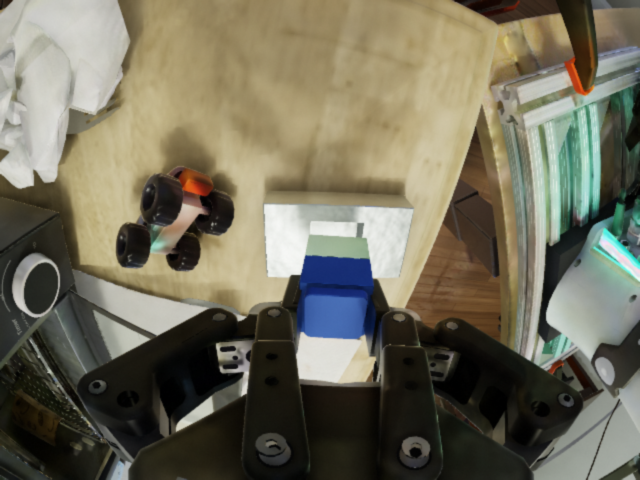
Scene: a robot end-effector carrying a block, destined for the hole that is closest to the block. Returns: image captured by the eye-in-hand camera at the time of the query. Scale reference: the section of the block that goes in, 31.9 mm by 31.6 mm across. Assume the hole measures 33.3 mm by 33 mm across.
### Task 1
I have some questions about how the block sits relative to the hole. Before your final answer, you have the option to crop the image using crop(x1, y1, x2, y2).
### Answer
crop(210, 180, 400, 370)
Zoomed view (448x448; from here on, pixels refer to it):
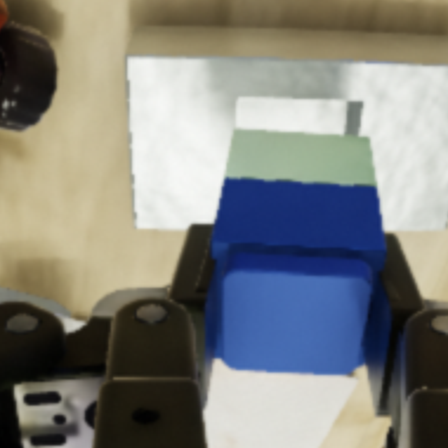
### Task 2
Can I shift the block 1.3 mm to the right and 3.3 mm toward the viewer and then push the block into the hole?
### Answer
Not yet. That move goes the wrong way. Swing the block's rear end 5.7° to the right, pivoting on its leading end. Move the block 1.3 mm to the right and 3.3 mm away from the viewer. Then push it straight in.
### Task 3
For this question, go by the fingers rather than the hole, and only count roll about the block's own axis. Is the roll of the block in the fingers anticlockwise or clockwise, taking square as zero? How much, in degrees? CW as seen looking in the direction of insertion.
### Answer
0.4° clockwise
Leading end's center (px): [297, 189]
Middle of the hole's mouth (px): [296, 154]
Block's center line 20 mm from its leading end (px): [297, 241]
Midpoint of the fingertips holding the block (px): [292, 270]
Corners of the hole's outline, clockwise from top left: [237, 97], [363, 100], [349, 205], [233, 204]
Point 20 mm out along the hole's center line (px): [304, 195]
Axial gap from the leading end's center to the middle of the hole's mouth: 21.6 mm
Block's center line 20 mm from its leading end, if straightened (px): [306, 240]
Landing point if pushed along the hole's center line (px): [289, 145]
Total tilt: 5.7°
